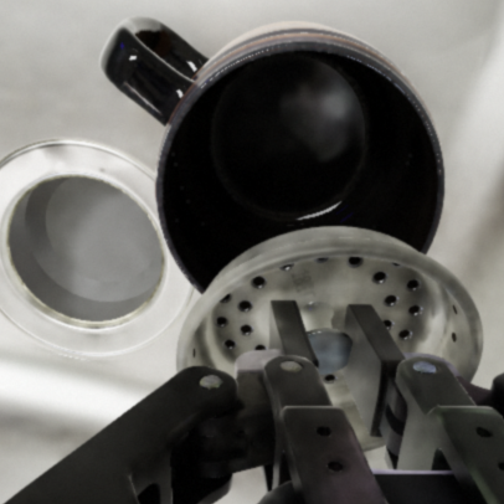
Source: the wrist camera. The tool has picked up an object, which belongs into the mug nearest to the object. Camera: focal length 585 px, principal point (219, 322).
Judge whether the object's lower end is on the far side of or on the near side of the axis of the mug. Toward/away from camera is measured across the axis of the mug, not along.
Far side
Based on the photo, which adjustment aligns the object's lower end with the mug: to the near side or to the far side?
Near side
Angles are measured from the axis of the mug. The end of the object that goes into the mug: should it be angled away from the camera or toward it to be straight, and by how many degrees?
Away from the camera, 15°
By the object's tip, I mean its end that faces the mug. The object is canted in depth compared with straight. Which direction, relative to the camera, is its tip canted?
Toward the camera
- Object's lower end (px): (316, 314)
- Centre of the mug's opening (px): (298, 203)
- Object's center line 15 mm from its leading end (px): (322, 349)
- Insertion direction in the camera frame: [0.07, -0.47, 0.88]
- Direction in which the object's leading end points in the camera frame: [0.01, -0.68, 0.73]
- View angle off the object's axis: 43°
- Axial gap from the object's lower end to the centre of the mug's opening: 10.2 mm
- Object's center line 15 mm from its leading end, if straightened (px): (320, 338)
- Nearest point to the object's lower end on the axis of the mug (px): (300, 214)
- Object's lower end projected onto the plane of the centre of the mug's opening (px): (314, 299)
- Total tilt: 15°
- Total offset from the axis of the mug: 31.7 mm
